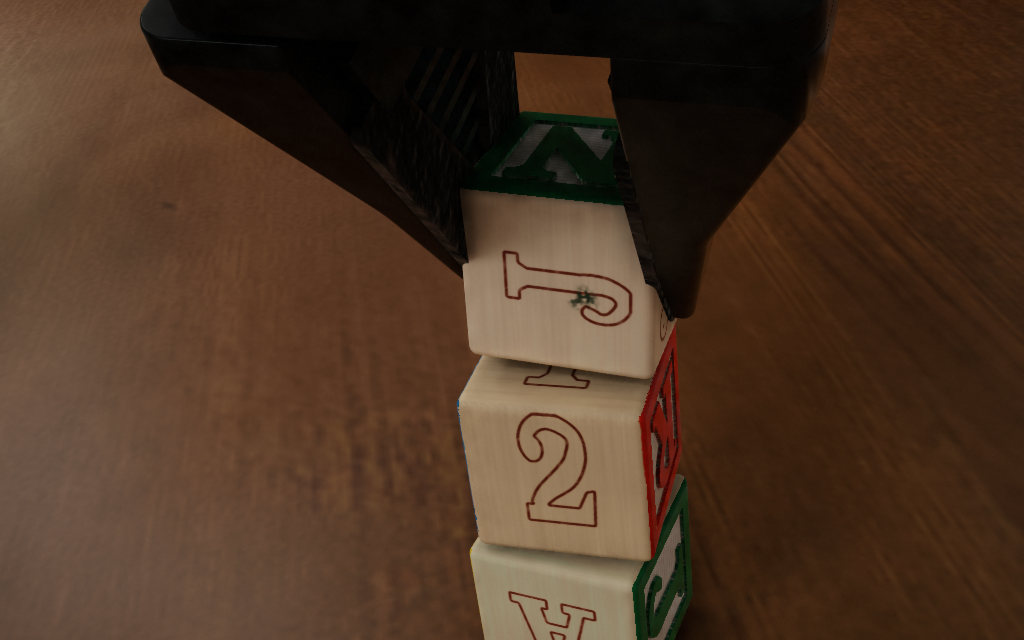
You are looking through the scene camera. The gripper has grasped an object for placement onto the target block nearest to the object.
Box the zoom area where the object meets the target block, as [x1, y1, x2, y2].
[320, 40, 820, 540]
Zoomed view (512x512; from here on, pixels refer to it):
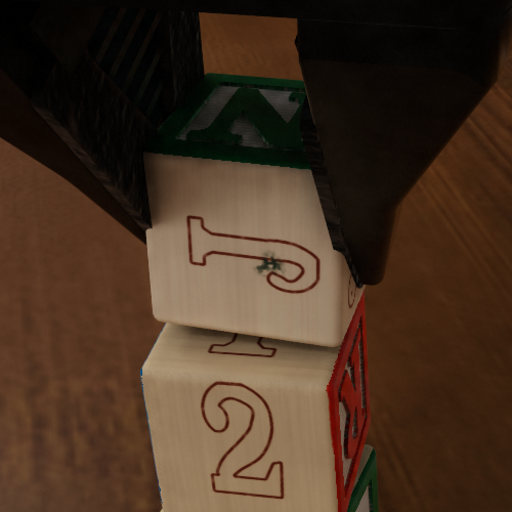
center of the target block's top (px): (254, 321)
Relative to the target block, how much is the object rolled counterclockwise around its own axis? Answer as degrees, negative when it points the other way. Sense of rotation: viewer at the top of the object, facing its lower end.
-3
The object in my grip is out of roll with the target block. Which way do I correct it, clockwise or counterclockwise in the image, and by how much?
Counterclockwise, by 3°.
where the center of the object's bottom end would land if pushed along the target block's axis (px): (272, 301)
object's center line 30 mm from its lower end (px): (266, 116)
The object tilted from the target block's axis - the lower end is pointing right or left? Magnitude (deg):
left, 3 degrees
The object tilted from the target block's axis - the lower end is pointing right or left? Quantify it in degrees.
left, 3 degrees
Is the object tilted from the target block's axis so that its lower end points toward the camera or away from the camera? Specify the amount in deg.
away, 1 degree
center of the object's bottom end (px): (270, 287)
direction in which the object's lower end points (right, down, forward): [0.05, 0.85, 0.53]
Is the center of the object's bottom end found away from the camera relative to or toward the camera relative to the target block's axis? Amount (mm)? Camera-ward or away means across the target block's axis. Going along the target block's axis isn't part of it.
away, 5.7 mm
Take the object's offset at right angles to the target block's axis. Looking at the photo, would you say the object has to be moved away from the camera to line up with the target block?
No
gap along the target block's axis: 2.7 mm
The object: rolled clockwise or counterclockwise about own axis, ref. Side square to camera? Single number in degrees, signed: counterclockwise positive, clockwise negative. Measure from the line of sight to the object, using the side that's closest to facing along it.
-17
